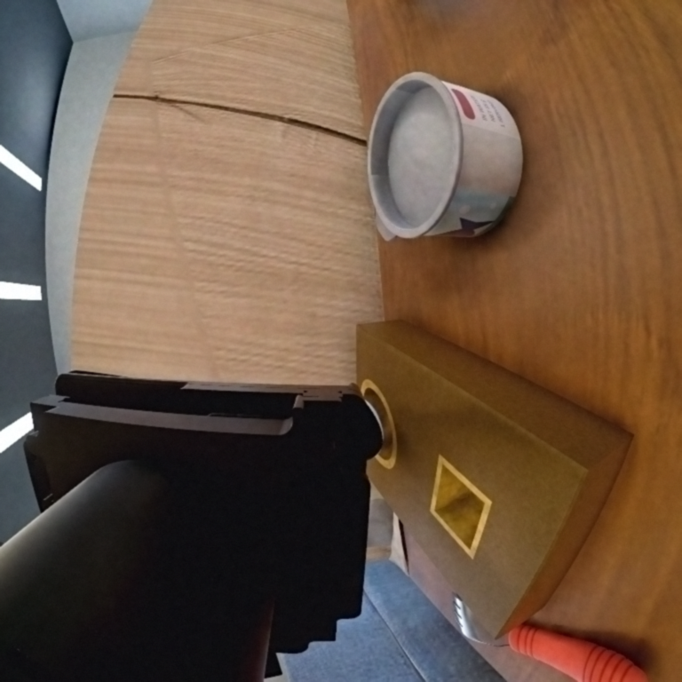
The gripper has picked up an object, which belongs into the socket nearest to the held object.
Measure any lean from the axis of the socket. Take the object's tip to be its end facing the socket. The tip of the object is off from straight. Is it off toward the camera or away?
away
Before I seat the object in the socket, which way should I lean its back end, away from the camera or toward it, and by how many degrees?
Away from the camera, by 20 degrees.
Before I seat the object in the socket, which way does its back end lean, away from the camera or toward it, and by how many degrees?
Toward the camera, by 20 degrees.
